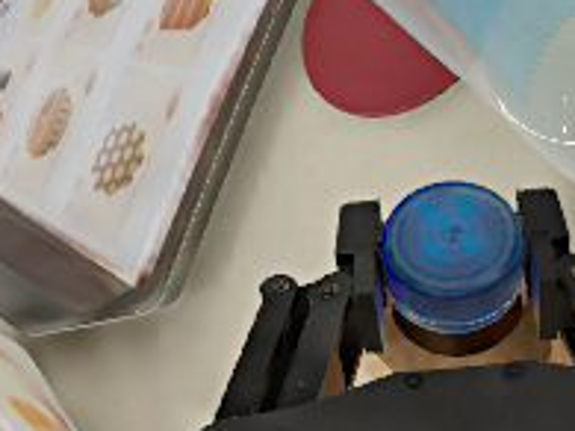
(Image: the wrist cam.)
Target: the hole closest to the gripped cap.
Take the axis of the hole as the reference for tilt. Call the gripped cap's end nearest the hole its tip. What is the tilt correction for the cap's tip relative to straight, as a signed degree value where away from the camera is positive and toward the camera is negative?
+4.8°
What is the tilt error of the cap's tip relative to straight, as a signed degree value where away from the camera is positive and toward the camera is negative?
-4.8°
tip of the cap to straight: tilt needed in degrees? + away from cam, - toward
+4.8°
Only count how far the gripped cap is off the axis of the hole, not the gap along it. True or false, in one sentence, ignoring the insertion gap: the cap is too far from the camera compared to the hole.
True, it is too far from the camera.
